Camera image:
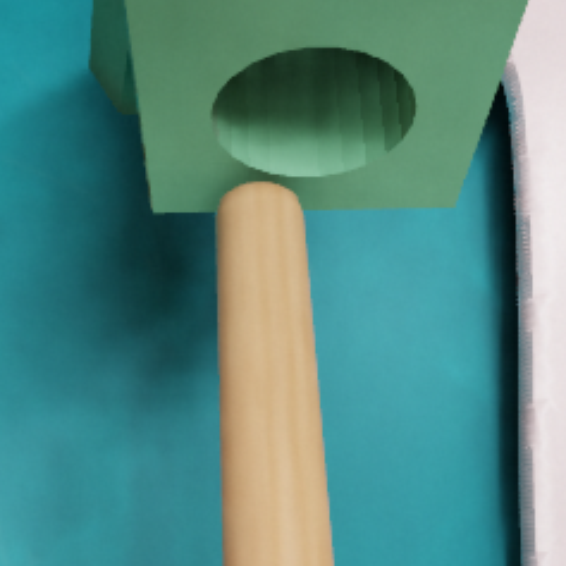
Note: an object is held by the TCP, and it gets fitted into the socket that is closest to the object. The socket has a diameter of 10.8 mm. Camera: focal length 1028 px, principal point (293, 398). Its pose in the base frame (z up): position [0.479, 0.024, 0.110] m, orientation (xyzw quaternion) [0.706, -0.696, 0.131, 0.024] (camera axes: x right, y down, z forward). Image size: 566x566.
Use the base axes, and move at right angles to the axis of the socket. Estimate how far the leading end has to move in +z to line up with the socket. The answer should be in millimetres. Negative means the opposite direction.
+6

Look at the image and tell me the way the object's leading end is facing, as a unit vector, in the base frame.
[0.98, 0.01, -0.22]

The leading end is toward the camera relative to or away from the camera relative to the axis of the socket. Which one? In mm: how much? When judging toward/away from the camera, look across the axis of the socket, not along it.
6 mm away

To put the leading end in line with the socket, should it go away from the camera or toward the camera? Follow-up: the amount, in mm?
6 mm toward

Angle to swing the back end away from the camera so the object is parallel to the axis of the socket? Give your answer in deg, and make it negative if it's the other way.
-1

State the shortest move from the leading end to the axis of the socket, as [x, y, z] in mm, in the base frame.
[1.4, -1.9, 6.0]

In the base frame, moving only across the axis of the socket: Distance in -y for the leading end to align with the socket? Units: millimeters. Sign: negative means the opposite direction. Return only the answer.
+2
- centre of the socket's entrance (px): (313, 117)
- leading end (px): (258, 198)
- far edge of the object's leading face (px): (260, 220)
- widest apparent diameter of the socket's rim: 206 px
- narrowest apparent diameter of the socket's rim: 129 px
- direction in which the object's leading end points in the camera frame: [-0.06, -0.93, 0.35]
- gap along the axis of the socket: 1 mm
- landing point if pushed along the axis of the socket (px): (257, 181)
